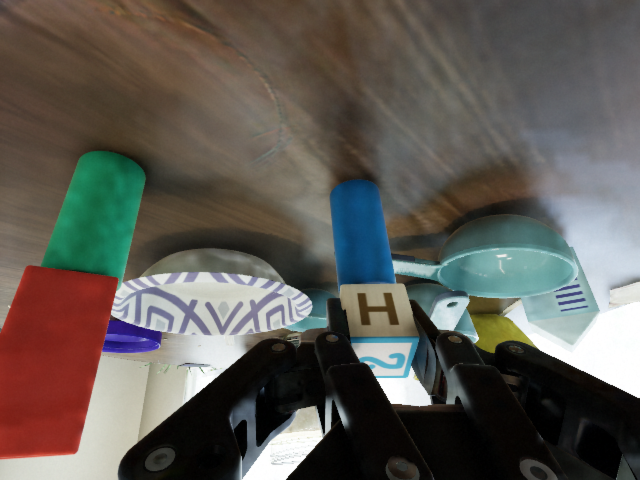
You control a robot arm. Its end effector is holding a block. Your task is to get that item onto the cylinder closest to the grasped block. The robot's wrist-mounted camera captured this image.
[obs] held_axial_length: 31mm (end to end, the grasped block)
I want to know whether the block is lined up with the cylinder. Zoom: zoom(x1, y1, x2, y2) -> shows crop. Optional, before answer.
zoom(320, 260, 470, 410)
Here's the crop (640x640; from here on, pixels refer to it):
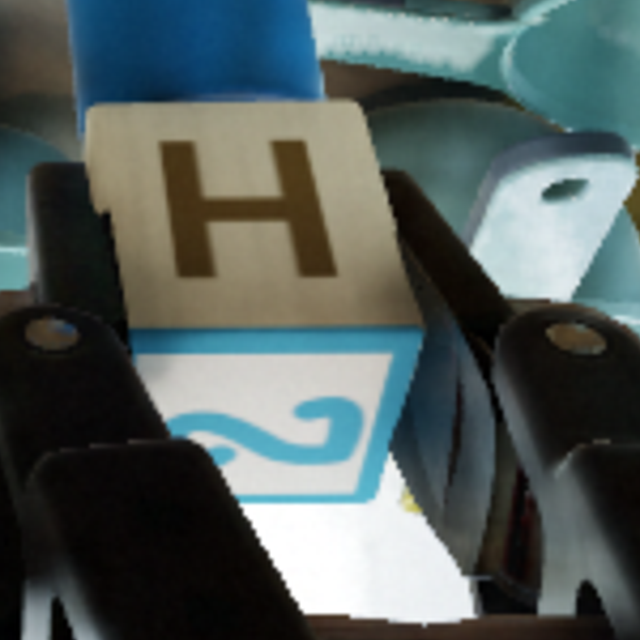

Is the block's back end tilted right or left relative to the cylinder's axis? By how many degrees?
Right, 1.4°

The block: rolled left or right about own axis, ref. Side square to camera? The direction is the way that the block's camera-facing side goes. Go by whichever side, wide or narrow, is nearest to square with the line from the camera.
Right

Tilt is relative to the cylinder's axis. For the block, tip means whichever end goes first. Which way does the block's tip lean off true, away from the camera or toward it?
Away

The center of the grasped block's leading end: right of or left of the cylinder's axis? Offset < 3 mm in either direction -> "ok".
ok

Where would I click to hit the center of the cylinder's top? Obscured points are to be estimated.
[203, 136]

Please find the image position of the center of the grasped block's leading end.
[210, 187]

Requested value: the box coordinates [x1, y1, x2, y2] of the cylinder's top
[81, 90, 329, 177]

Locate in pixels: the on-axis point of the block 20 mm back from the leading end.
[235, 334]

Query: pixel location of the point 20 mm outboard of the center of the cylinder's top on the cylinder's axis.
[227, 308]

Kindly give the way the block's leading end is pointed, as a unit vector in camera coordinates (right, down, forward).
[-0.02, -0.62, 0.79]

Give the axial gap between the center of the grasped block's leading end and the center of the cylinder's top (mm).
6.2 mm

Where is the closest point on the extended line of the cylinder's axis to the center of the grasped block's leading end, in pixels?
[210, 188]

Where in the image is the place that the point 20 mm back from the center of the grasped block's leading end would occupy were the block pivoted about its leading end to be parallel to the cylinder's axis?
[235, 365]

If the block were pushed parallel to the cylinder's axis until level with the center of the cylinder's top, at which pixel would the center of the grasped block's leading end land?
[203, 136]
